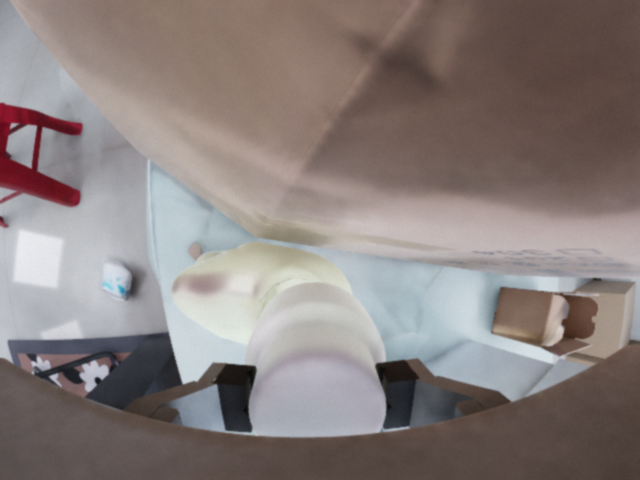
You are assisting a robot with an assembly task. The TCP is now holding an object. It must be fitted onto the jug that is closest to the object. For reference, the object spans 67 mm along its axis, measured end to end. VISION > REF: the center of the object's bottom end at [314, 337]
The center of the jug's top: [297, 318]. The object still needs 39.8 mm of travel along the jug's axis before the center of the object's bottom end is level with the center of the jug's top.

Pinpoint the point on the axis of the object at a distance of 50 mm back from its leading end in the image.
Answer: [316, 389]
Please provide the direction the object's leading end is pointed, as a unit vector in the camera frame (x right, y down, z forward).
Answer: [-0.03, 0.00, 1.00]
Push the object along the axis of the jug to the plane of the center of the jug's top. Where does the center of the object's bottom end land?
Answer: [298, 319]
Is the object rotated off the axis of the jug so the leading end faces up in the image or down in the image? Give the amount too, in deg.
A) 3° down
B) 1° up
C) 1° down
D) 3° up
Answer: D
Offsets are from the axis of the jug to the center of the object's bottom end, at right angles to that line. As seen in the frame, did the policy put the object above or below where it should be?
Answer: Below
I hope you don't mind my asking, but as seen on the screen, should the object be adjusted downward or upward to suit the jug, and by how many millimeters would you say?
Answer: Upward, 1.0 mm
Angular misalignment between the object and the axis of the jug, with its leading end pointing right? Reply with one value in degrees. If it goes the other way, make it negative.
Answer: 13
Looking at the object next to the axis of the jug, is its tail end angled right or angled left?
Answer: left
